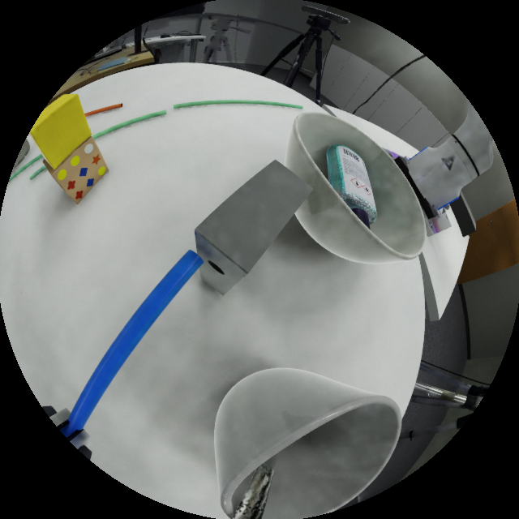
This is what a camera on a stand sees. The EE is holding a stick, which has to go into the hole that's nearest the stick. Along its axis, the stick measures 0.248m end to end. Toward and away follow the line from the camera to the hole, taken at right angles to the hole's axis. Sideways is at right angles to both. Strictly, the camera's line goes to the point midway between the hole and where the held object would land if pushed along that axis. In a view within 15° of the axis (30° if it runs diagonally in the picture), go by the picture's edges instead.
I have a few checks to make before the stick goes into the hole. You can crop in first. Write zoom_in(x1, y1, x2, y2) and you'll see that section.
zoom_in(140, 190, 270, 320)
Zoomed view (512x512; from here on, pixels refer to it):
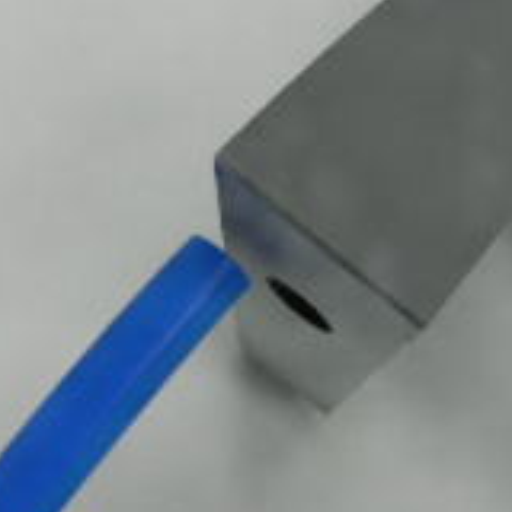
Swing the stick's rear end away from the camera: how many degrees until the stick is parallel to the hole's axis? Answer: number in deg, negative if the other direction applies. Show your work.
Leading end at (221, 260)
30 mm back along its center line: (25, 484)
If it were straight, that would be at (32, 485)
The difference has a component of 3.8 px closer to the camera
At about 2.22 px/mm, that's 3.8 / 2.22 = 1.7 mm
Its rear end leans asin(1.7 / 30) = 3° that way, so its leading end points farther from the camera
=> 3
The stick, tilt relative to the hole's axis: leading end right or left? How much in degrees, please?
1 degree right
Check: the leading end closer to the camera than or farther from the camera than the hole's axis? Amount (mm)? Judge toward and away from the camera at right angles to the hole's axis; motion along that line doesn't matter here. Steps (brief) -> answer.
Leading end at (221, 260), hole at (298, 305)
Gap along the axis ≈ 3.3 mm
Pushed straight in, it lands at (242, 237)
Its miss has a component of 13.2 px closer to the camera
Scale that way ≈ 2.05 px/mm
Offset = 13.2 / 2.05 = 6.4 mm
=> 6.4 mm closer
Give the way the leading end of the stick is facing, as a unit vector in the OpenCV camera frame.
[0.55, -0.71, 0.44]
